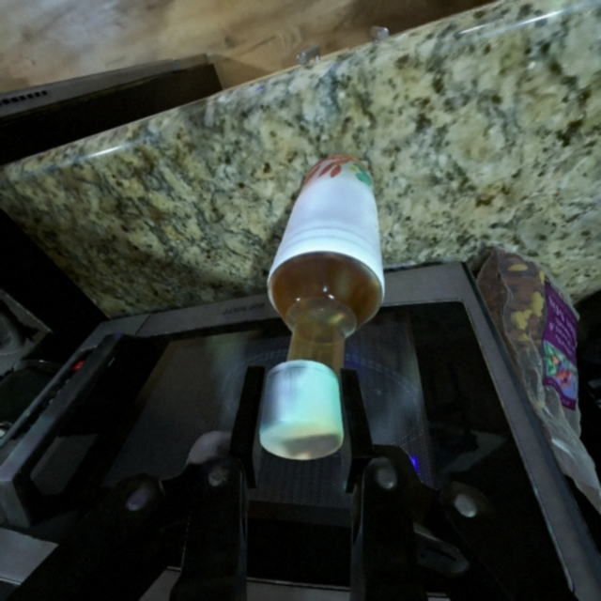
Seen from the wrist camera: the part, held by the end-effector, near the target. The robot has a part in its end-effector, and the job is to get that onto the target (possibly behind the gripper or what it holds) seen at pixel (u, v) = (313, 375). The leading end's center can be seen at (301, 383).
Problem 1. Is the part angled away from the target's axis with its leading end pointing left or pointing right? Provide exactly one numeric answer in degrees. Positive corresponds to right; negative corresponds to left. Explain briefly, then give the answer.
Leading end at (301, 383)
20 mm back along its center line: (300, 430)
If it were straight, that would be at (294, 431)
The difference has a component of 6.4 px right
At about 2.77 px/mm, that's 6.4 / 2.77 = 2.3 mm
Its rear end leans asin(2.3 / 20) = 7° that way, so its leading end points left
Answer: -7
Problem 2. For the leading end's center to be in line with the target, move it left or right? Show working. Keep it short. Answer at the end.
Leading end at (301, 383), target at (313, 375)
Gap along the axis ≈ 4.9 mm
Pushed straight on, it lands at (303, 373)
Its miss has a component of 9.8 px left
Scale that way ≈ 2.36 px/mm
Offset = 9.8 / 2.36 = 4.2 mm
Answer: Right
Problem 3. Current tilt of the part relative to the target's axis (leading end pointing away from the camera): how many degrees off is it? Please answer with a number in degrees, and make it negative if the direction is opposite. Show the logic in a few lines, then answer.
Leading end at (301, 383)
20 mm back along its center line: (300, 430)
If it were straight, that would be at (294, 431)
The difference has a component of 1.7 px toward the camera
At about 1.15 px/mm, that's 1.7 / 1.15 = 1.5 mm
Its rear end leans asin(1.5 / 20) = 4° that way, so its leading end points away from the camera
Answer: +4
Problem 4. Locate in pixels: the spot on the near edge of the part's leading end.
(304, 359)
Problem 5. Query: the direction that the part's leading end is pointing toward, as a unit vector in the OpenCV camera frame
[0.02, -0.64, 0.77]
